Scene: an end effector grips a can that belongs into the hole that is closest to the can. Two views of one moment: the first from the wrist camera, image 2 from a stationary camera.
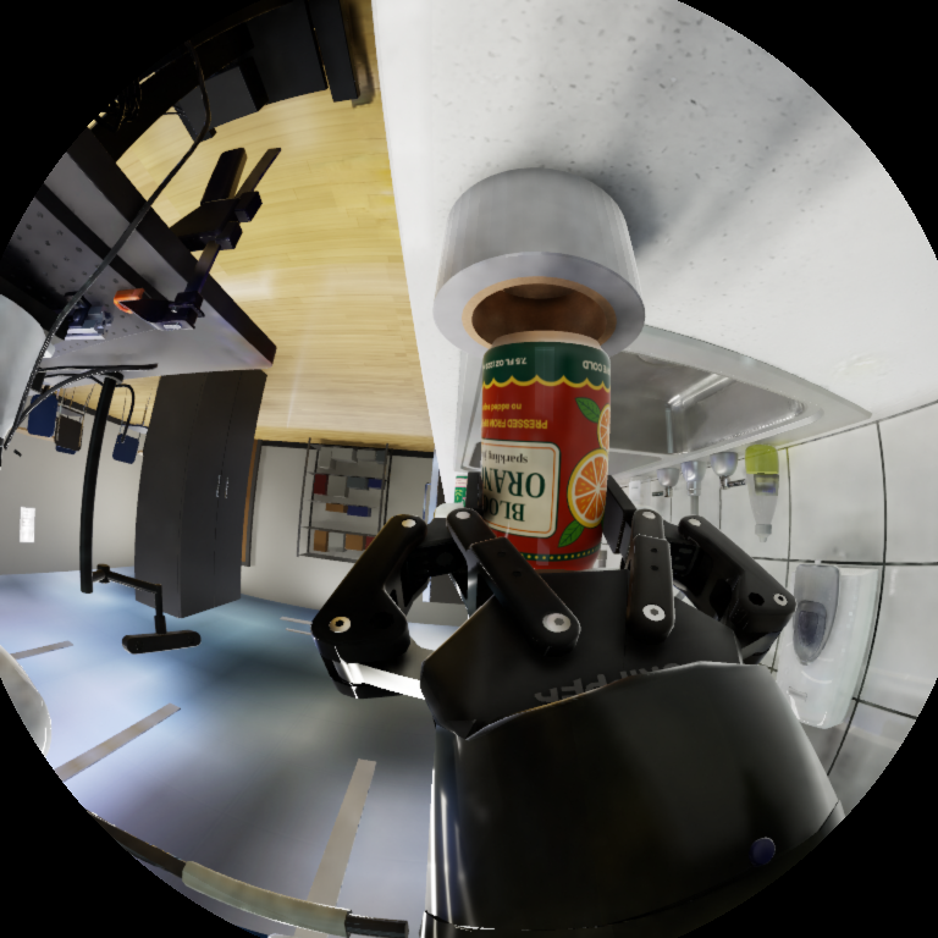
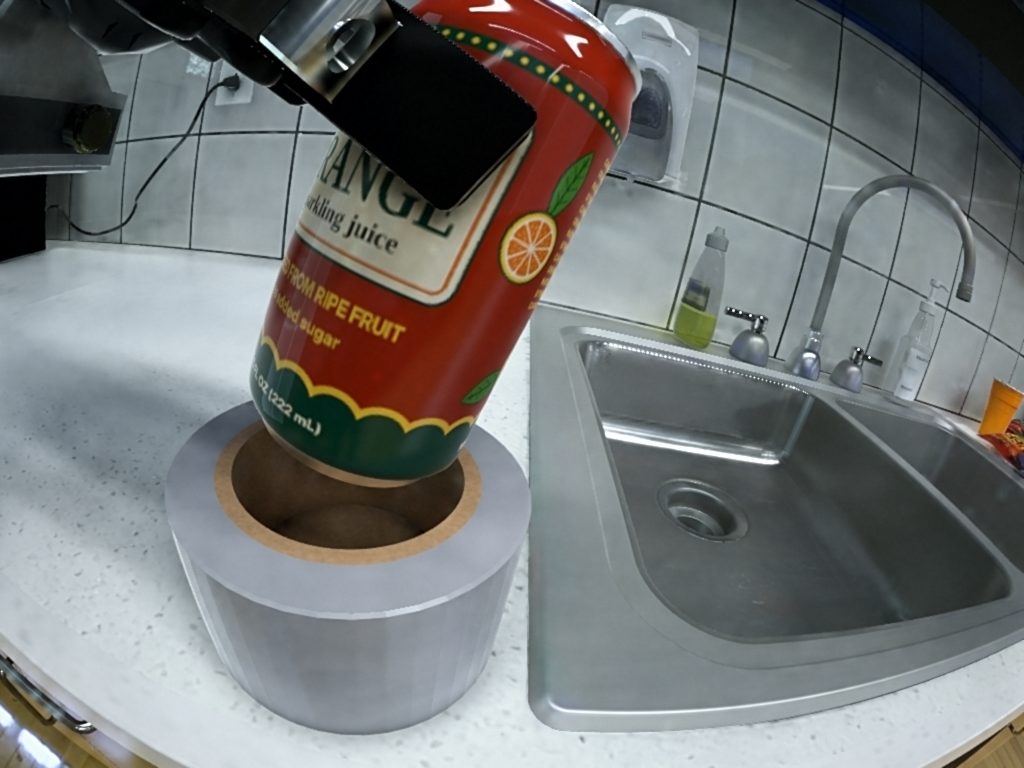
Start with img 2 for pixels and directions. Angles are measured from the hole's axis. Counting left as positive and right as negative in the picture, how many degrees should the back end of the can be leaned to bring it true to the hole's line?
16°

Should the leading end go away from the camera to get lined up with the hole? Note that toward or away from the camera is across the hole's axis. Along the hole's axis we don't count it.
No

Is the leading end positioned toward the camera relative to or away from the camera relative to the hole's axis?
Away
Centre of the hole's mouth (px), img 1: (539, 325)
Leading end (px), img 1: (546, 343)
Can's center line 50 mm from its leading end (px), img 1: (544, 453)
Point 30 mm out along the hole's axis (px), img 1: (539, 383)
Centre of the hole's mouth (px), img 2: (348, 465)
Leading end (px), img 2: (349, 427)
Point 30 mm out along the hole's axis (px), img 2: (351, 359)
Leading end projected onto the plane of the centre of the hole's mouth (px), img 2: (348, 458)
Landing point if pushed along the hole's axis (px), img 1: (546, 325)
